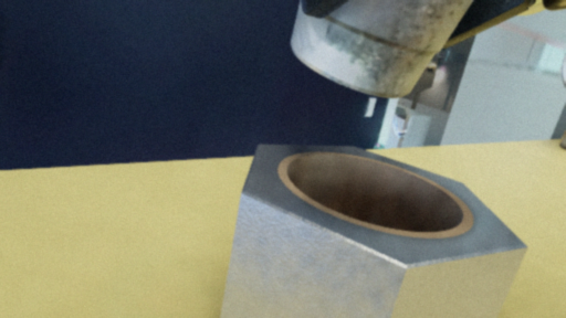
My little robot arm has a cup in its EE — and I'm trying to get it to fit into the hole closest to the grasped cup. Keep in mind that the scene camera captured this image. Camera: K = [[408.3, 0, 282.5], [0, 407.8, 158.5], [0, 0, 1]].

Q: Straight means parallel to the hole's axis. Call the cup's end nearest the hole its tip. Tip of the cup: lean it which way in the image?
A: Right
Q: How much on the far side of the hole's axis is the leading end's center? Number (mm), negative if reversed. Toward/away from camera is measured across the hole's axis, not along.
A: 22.9
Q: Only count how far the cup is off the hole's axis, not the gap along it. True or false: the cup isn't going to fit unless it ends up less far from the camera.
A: True
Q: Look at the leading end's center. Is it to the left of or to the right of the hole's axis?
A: left
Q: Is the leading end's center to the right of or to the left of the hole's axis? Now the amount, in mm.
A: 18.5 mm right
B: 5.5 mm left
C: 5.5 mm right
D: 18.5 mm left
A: D
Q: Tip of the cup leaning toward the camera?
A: No
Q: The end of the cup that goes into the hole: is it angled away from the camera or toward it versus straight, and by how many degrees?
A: Away from the camera, 10°
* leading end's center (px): (348, 68)
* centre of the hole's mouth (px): (372, 186)
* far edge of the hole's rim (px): (373, 161)
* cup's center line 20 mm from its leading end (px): (371, 16)
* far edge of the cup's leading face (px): (357, 55)
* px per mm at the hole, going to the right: 2.9
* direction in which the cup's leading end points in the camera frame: [-0.32, 0.81, 0.50]
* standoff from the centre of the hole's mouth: 35.6 mm
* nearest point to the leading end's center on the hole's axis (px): (400, 85)
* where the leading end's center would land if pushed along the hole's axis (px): (328, 155)
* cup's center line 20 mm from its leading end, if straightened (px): (361, 13)
